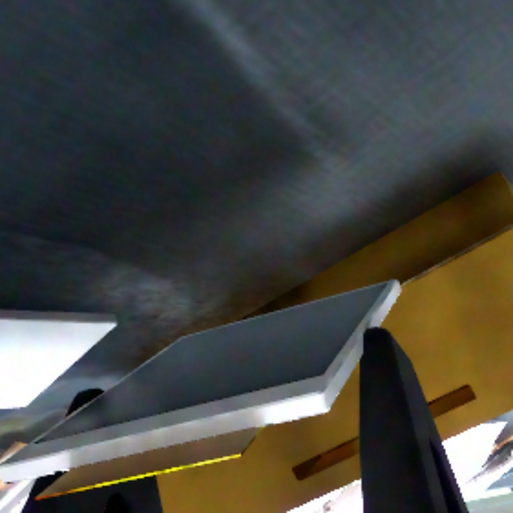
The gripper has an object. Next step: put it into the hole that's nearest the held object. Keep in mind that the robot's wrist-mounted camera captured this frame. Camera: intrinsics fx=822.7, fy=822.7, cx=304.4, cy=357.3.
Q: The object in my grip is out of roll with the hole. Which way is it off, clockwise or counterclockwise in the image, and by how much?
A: Clockwise, by 14°.
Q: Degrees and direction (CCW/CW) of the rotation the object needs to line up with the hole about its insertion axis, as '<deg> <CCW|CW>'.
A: 14 CCW
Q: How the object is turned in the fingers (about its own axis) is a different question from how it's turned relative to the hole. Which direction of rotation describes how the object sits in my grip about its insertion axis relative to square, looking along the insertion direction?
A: Counterclockwise
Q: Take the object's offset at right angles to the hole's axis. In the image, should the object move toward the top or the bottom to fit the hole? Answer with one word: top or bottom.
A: bottom
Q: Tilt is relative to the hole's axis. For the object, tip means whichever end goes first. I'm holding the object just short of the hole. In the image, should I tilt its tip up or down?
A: Down
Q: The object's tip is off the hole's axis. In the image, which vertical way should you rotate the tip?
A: Down
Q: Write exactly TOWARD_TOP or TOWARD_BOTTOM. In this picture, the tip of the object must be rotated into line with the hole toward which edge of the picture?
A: TOWARD_BOTTOM
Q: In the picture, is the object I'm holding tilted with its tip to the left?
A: Yes
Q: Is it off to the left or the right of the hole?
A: left
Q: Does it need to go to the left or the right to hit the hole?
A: right
